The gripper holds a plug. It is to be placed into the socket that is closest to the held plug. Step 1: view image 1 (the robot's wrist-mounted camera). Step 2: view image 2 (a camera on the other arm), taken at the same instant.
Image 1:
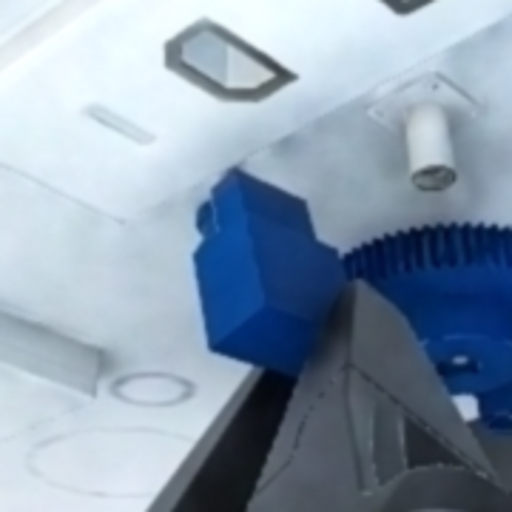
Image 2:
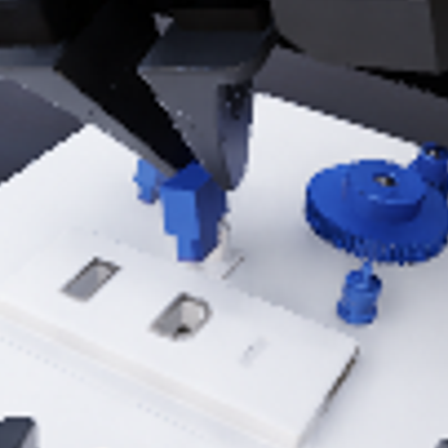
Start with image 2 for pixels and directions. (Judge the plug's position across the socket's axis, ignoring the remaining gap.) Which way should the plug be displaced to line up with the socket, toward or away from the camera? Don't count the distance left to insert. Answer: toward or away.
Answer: toward
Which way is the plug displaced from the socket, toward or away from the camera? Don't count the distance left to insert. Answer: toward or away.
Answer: away
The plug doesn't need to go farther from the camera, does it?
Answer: No, it doesn't.
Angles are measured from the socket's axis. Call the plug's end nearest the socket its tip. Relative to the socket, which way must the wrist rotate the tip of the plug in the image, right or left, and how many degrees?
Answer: Left, 10 degrees
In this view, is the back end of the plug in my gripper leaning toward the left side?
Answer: Yes
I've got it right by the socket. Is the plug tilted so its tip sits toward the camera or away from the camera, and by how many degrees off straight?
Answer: Tip toward the camera, 9°
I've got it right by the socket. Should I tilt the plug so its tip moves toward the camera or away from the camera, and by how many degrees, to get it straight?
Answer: Tip away from the camera, 9°
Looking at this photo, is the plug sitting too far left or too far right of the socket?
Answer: It's sitting too far right.
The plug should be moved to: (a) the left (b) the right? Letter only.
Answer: a
